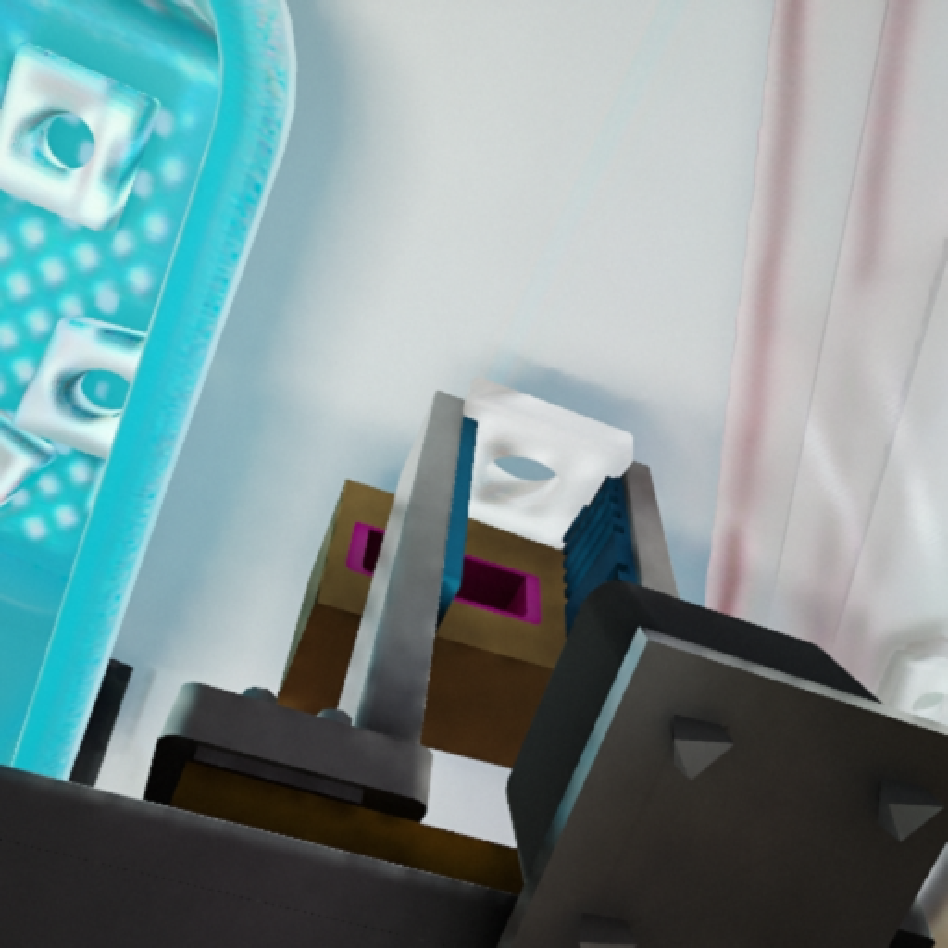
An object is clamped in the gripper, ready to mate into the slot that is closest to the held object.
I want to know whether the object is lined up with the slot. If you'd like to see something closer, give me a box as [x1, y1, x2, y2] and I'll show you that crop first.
[310, 340, 710, 740]
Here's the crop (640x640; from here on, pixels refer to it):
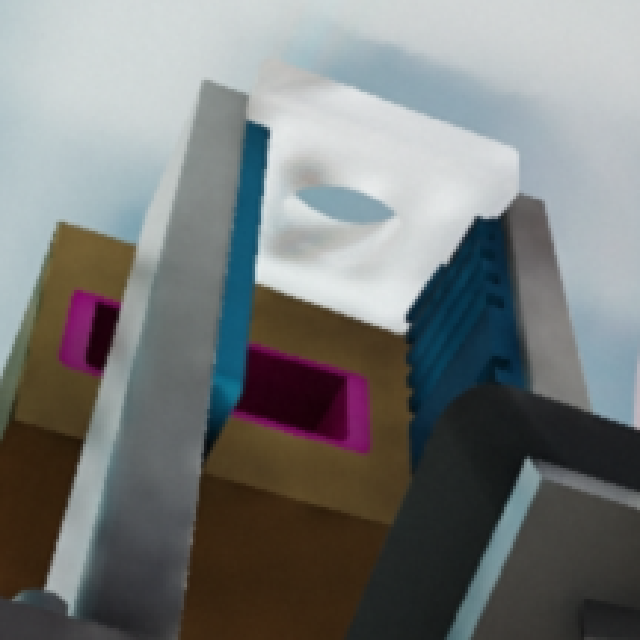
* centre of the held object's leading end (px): (302, 282)
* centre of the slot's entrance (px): (221, 371)
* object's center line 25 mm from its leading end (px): (378, 148)
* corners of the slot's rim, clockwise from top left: (96, 301), (346, 377), (348, 443), (83, 365)
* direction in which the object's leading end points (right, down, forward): [-0.34, 0.67, 0.66]
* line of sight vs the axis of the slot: 48°
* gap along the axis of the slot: 18.0 mm
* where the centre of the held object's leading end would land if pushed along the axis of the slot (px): (252, 374)
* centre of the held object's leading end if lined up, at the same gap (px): (269, 278)
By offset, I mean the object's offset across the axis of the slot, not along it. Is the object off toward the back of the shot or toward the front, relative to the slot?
Toward the back
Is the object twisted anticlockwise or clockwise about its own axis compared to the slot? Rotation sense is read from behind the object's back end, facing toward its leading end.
clockwise
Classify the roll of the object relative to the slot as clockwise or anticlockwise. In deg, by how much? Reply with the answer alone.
clockwise, 3°
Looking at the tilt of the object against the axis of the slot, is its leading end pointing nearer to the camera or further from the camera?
further
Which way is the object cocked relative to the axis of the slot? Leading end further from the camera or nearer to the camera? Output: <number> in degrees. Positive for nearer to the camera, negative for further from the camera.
-6
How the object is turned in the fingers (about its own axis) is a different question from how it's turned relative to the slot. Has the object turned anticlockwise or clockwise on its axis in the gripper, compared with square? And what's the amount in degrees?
clockwise, 2°
